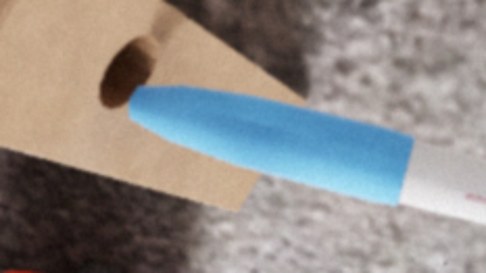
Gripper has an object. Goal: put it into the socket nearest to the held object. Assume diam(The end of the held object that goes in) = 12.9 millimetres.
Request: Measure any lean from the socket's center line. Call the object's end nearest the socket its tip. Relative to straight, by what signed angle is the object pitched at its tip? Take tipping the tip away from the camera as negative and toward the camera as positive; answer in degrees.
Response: +10°
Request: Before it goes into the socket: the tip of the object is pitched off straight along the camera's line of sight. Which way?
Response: Toward the lens
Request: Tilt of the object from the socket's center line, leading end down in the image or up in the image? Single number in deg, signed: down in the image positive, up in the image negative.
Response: 17
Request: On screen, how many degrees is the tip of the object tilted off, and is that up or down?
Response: 17°, down
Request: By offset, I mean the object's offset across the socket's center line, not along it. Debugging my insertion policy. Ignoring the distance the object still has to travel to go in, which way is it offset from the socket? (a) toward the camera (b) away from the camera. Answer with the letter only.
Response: b
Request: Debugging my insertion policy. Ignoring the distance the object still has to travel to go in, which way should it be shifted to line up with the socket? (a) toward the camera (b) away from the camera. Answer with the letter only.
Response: a
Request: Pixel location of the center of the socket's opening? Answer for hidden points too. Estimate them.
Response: (129, 71)
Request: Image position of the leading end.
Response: (128, 100)
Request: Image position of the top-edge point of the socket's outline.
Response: (154, 36)
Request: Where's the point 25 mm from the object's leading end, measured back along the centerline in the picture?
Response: (274, 137)
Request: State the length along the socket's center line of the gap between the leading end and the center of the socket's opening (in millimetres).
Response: 1.7
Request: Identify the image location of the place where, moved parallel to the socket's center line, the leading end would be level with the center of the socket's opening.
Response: (120, 96)
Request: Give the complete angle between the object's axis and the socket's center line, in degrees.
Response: 20
